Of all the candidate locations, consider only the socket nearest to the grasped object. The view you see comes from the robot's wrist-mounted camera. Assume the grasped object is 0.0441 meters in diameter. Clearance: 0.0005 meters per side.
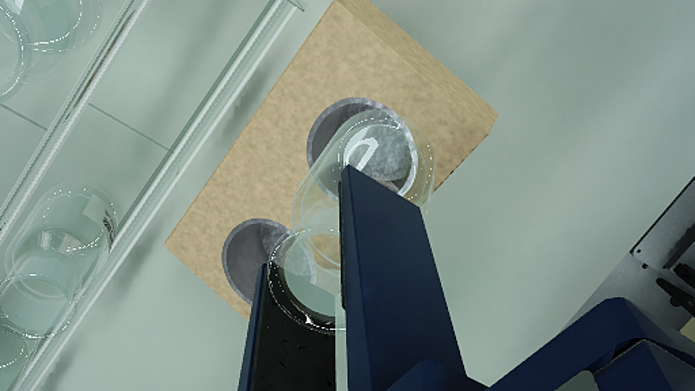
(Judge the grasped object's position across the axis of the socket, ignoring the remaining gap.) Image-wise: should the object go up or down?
Down
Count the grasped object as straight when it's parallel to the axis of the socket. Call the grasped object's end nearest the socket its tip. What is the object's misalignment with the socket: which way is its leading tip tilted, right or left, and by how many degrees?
Left, 6 degrees
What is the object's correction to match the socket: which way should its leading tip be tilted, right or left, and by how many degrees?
Right, 6 degrees
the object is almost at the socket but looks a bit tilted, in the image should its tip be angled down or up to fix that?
its tip should be angled down.
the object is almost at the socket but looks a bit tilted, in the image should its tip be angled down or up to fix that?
its tip should be angled down.
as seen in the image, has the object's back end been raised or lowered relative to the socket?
it's been lowered.
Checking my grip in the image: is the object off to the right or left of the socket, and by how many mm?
Right, 13 mm
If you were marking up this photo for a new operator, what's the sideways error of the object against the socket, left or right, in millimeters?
Right, 13 mm
